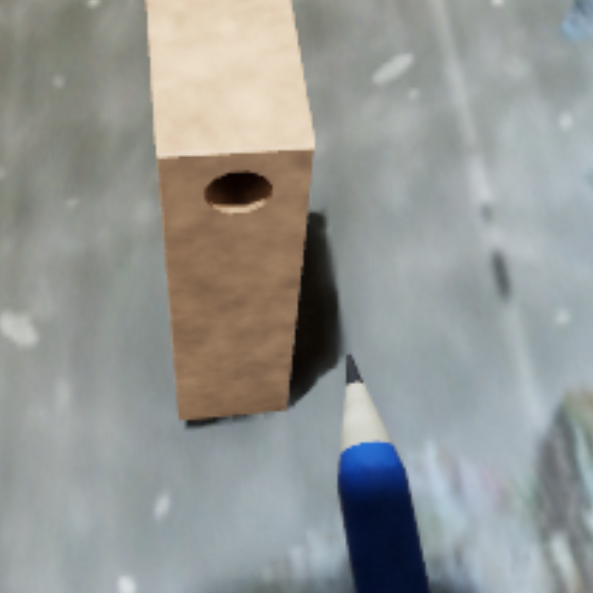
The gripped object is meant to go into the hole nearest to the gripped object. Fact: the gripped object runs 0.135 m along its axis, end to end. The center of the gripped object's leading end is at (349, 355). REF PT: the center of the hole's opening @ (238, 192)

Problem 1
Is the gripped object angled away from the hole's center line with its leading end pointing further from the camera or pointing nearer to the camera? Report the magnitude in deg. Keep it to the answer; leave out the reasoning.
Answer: nearer, 1°
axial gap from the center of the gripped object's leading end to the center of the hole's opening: 24.1 mm
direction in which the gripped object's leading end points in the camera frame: [-0.15, -0.82, 0.55]

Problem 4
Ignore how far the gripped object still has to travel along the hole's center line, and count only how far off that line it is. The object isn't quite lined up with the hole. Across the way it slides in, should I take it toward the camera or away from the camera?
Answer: toward
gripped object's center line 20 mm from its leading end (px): (380, 524)
